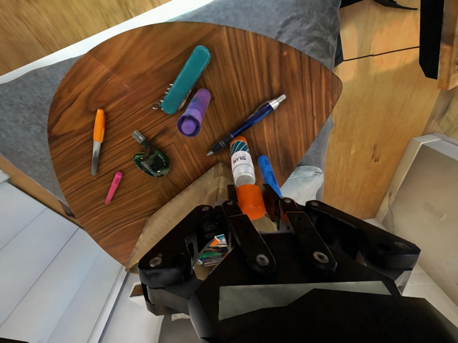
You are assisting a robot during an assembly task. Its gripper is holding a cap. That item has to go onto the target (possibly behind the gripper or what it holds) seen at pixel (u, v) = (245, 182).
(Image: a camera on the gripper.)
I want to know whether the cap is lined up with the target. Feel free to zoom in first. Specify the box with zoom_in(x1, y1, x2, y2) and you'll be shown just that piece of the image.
zoom_in(210, 150, 310, 250)
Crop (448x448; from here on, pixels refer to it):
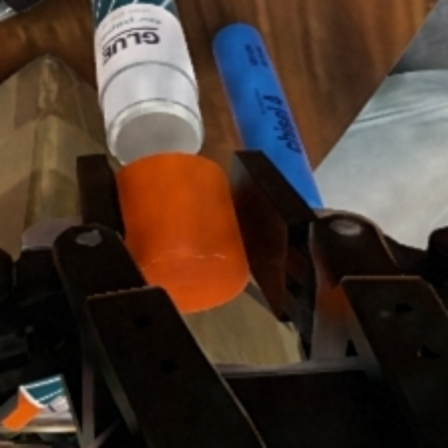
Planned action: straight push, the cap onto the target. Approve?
Not yet. Tilt the cap's back end 13 degrees closer to the camera, pivoting on its leading end. Shift the cap 0.2 cm farther from the camera. Then guide it straight on.
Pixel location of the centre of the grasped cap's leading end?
(166, 187)
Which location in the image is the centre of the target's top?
(157, 144)
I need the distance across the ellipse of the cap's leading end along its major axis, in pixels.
120 px
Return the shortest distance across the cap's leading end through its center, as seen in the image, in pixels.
66 px
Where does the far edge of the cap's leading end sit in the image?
(171, 218)
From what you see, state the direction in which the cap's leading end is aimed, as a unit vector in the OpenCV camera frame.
[-0.06, -0.75, 0.66]
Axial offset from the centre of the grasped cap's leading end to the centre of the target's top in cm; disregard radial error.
1.7 cm
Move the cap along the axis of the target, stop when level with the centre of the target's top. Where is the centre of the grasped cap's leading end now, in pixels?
(158, 139)
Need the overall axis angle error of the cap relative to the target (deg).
13 degrees
